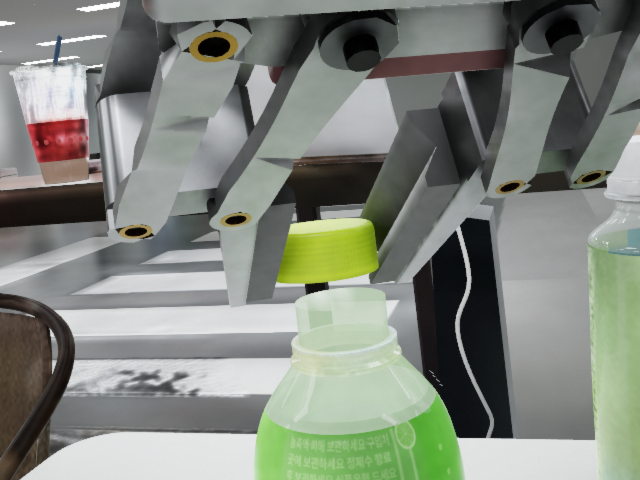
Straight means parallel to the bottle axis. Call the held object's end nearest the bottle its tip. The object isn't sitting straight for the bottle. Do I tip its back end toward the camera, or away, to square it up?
Toward

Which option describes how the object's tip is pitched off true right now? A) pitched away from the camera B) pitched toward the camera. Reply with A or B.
B

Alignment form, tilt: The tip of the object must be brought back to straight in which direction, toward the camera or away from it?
The tip must be brought back 1.6° away from the camera.

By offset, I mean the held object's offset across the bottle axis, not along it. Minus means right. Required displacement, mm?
-3.7 mm

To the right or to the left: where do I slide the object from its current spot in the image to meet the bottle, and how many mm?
To the right, 3.7 mm

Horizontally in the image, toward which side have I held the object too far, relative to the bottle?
The left.

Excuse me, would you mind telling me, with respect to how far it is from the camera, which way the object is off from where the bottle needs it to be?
Too near the camera

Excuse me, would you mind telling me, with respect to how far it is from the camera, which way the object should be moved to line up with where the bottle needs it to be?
Farther from the camera
